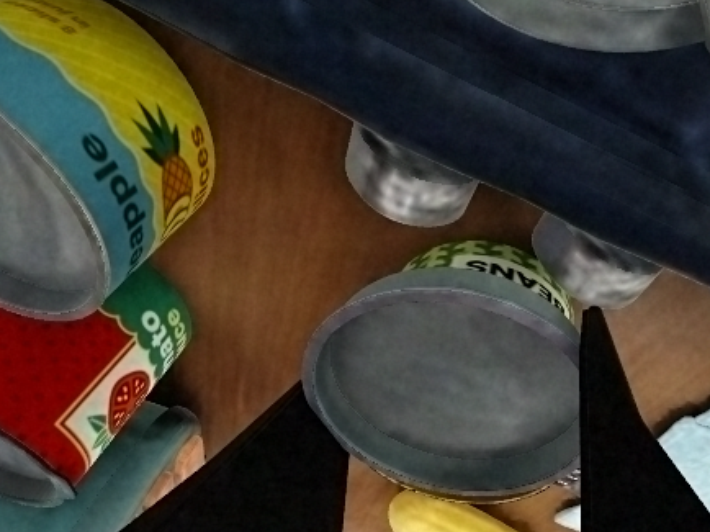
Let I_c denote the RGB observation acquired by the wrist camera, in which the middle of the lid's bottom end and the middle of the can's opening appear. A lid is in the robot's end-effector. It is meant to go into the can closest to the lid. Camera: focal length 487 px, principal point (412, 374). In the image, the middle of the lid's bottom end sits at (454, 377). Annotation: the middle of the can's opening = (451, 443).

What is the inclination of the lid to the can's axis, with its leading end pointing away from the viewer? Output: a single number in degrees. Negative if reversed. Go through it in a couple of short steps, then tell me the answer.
If it were straight, the lid would be seen about 47° from end-on
It's seen about 47° from end-on
Its back end leans 47 - 47 = 0°
Answer: 0
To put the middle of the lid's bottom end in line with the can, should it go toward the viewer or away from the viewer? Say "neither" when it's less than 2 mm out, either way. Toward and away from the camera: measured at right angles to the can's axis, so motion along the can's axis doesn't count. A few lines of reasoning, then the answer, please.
Leading end at (454, 377), can at (451, 443)
Gap along the axis ≈ 2.8 mm
Pushed straight in, it lands at (456, 368)
Its miss has a component of 73.6 px toward the viewer
Scale that way ≈ 2.52 px/mm
Offset = 73.6 / 2.52 = 29.2 mm
Answer: away
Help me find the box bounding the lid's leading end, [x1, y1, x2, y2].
[329, 266, 592, 455]
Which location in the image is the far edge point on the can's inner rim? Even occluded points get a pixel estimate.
(439, 497)
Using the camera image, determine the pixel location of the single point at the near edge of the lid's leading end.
(475, 268)
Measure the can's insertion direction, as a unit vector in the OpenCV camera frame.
[0.21, -0.71, 0.67]
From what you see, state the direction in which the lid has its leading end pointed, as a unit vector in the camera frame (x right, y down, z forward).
[0.21, -0.71, 0.67]
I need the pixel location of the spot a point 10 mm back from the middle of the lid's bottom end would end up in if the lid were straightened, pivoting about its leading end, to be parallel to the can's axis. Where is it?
(446, 411)
